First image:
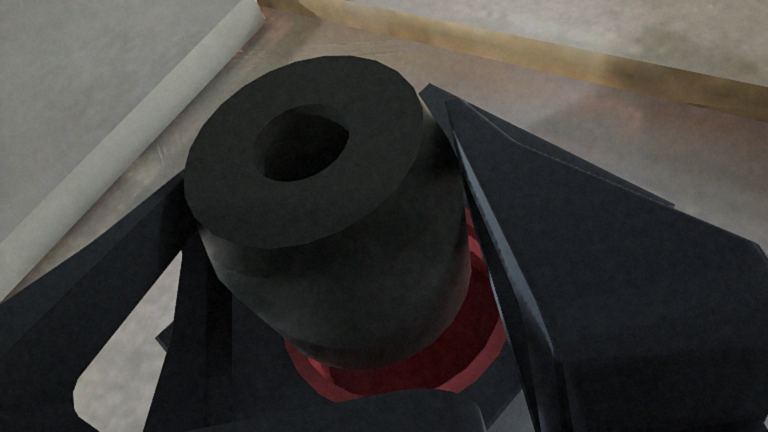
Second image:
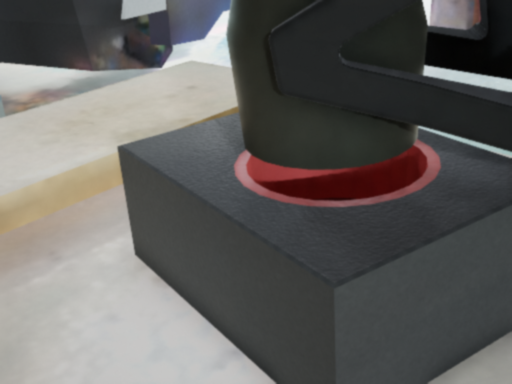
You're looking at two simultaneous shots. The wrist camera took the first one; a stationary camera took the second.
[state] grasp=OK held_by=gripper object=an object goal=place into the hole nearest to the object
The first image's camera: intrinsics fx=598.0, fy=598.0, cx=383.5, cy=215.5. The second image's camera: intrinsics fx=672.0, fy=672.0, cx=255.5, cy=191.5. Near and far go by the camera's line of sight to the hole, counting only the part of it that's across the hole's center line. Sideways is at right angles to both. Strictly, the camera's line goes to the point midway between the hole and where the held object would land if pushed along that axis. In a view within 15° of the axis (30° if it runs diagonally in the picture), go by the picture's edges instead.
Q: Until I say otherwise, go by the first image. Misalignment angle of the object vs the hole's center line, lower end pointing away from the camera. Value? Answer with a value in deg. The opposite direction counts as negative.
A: -1

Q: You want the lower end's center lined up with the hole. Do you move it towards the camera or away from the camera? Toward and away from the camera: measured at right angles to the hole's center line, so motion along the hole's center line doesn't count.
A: Towards

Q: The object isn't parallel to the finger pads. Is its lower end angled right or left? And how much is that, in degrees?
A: 0°
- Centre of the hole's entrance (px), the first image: (394, 293)
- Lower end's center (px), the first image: (369, 271)
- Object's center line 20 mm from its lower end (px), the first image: (344, 224)
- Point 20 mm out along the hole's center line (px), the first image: (373, 251)
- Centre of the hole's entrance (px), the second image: (335, 161)
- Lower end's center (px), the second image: (329, 135)
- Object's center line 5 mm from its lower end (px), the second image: (328, 118)
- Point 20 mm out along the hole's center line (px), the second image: (334, 94)
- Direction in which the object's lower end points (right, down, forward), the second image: [0.08, 0.90, 0.42]
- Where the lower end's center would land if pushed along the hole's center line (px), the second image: (329, 166)
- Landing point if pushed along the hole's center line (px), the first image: (379, 290)
